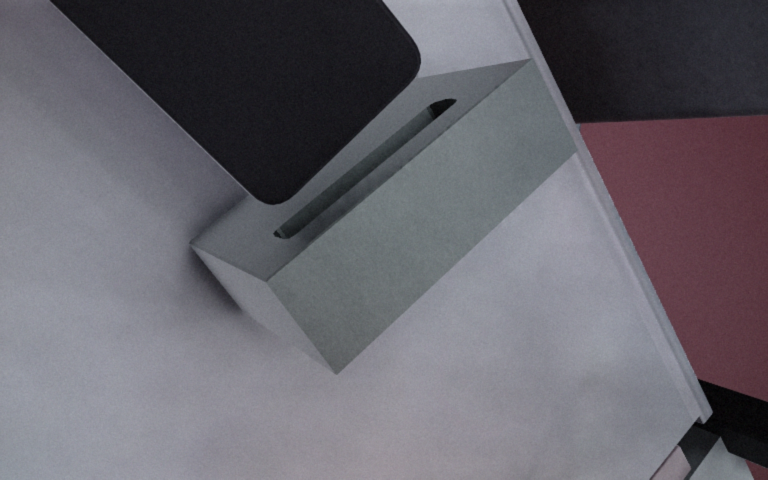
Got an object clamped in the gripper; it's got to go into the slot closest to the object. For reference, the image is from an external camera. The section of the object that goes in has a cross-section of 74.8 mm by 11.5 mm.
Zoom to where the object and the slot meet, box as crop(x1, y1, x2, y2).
crop(130, 0, 570, 440)
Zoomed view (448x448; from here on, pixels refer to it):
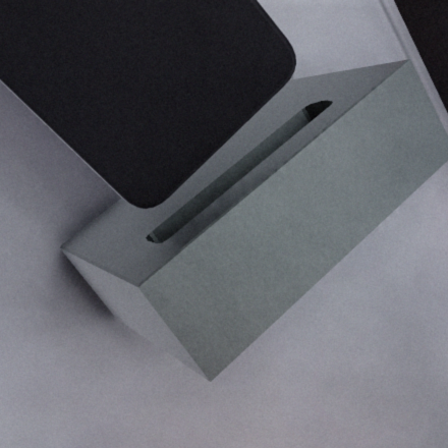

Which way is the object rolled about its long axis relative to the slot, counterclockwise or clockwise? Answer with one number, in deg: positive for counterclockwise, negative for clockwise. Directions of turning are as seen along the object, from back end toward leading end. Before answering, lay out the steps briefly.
Across its leading end, its midline runs from (155, 208) to (294, 72)
Matched to the slot, that would run from (161, 212) to (283, 73)
So it's rolled about 15° clockwise
So: -15

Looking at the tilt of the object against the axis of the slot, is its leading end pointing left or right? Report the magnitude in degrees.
10° right

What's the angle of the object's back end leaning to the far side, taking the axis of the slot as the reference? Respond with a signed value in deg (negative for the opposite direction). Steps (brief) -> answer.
If it were straight, the object would be seen about 76° from end-on
It's seen about 74° from end-on
Its back end leans 76 - 74 = 2° to the near side, so its leading end points to the far side
So: -2

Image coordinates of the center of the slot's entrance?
(242, 167)

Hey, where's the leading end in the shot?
(224, 140)

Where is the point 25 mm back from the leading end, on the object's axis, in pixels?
(173, 84)

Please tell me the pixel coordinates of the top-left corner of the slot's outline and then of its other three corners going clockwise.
(142, 238), (310, 102), (338, 98), (161, 244)

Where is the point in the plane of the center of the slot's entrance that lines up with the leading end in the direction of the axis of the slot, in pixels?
(242, 167)
